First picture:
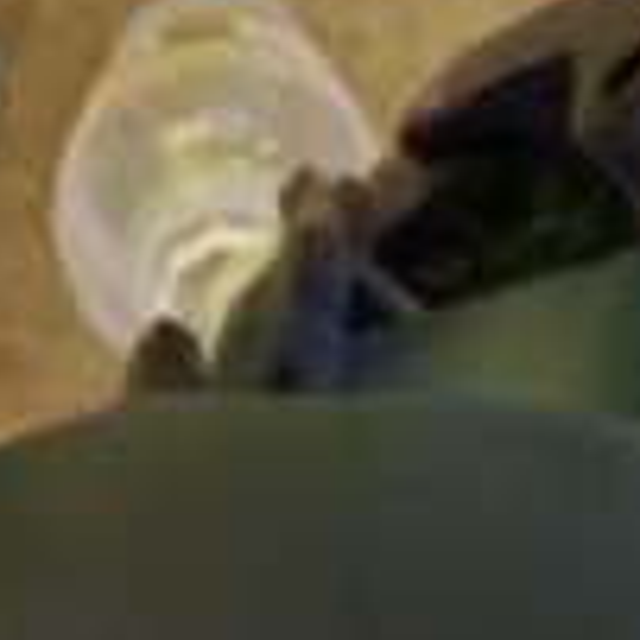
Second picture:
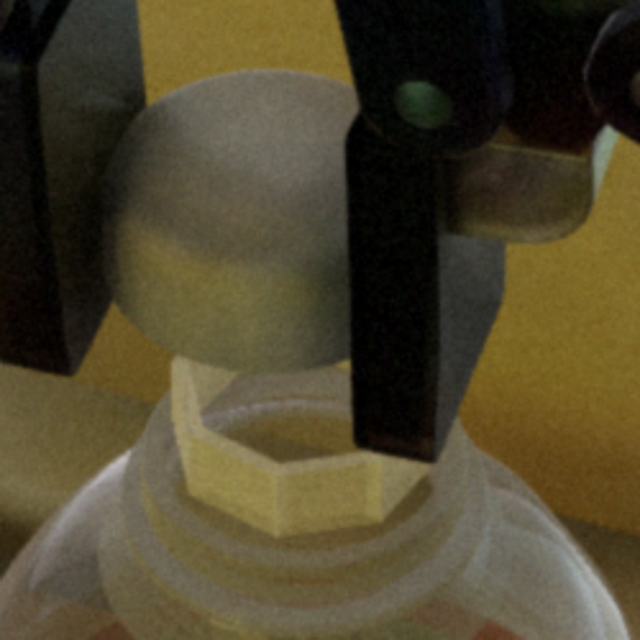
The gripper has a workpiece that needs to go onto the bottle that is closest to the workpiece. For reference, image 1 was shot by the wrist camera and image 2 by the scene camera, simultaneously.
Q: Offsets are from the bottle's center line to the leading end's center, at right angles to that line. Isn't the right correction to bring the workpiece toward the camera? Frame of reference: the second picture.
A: Yes
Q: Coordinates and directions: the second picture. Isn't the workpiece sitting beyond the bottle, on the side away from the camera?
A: Yes
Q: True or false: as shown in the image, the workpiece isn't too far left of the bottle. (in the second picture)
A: False
